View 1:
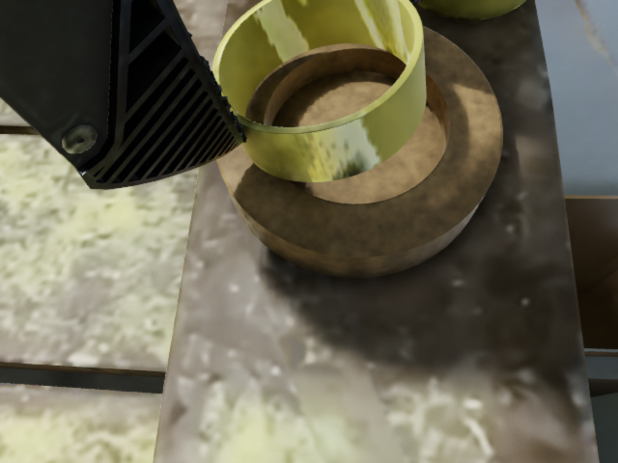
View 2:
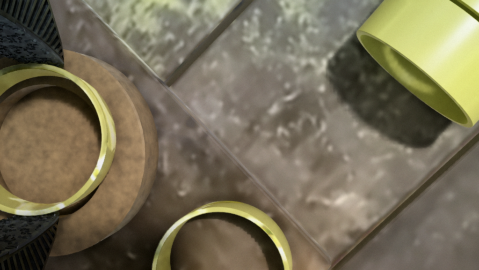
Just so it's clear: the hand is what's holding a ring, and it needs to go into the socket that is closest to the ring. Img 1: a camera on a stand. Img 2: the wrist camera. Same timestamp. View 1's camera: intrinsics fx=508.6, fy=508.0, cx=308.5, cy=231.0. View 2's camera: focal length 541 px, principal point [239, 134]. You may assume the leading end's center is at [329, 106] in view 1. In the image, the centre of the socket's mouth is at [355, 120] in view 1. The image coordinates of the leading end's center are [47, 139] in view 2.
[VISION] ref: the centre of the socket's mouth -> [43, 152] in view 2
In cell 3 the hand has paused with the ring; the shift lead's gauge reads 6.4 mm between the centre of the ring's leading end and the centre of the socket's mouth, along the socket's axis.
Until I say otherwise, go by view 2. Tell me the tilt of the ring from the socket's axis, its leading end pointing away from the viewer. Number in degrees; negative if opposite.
13
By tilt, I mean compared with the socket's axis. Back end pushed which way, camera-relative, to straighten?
Away from the camera.
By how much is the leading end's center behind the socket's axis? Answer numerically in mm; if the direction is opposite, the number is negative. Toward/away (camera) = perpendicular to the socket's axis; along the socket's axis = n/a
-5.7
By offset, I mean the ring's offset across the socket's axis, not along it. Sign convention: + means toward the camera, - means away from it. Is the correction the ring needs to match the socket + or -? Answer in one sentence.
The correction is -.
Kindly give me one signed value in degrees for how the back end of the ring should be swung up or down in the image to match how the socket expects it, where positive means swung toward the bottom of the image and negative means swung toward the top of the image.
+2°
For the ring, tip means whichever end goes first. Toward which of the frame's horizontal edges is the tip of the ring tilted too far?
Toward the bottom edge
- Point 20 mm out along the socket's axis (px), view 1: [358, 74]
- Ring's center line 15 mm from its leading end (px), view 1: [317, 64]
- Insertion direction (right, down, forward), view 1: [0.05, 0.38, 0.92]
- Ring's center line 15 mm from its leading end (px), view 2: [35, 139]
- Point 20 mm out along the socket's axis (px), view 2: [15, 156]
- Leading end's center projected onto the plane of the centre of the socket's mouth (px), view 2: [56, 138]
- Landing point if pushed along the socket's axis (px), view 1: [329, 120]
